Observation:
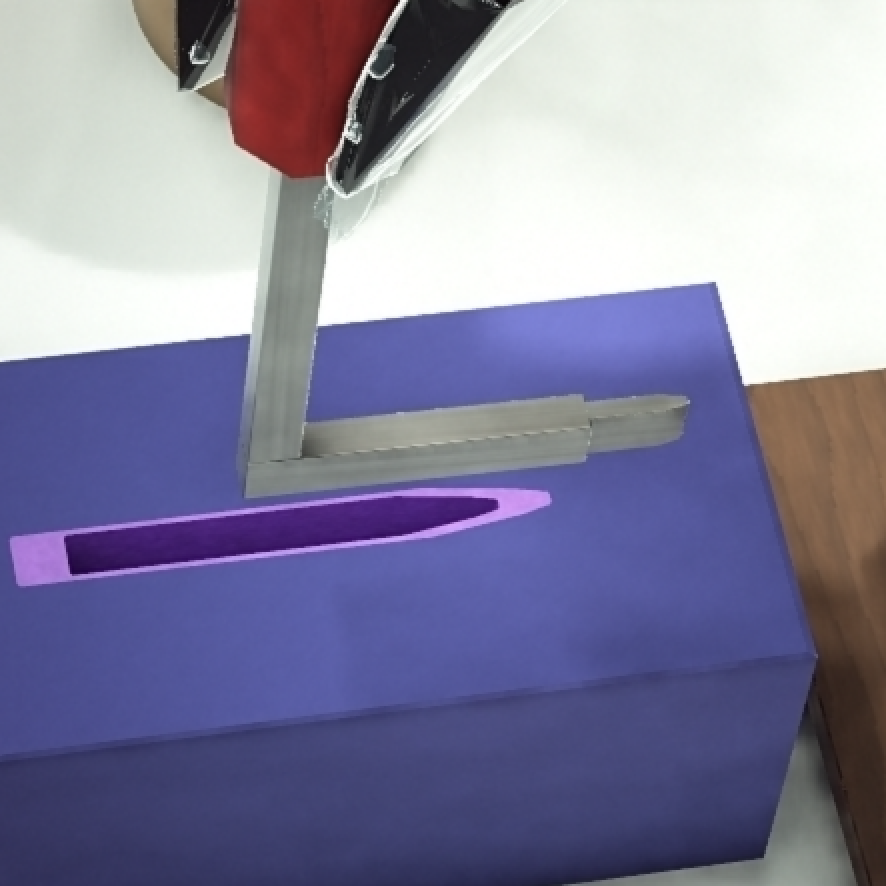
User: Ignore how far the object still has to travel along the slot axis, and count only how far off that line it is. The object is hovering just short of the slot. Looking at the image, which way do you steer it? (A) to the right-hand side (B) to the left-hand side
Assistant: B

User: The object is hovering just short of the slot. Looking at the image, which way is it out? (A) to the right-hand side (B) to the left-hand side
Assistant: A

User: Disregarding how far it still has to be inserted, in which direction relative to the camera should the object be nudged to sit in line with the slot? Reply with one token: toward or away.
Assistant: away

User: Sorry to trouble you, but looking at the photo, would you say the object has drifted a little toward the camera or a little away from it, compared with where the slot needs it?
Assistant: toward

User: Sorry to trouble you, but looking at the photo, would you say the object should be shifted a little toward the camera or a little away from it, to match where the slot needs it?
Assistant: away
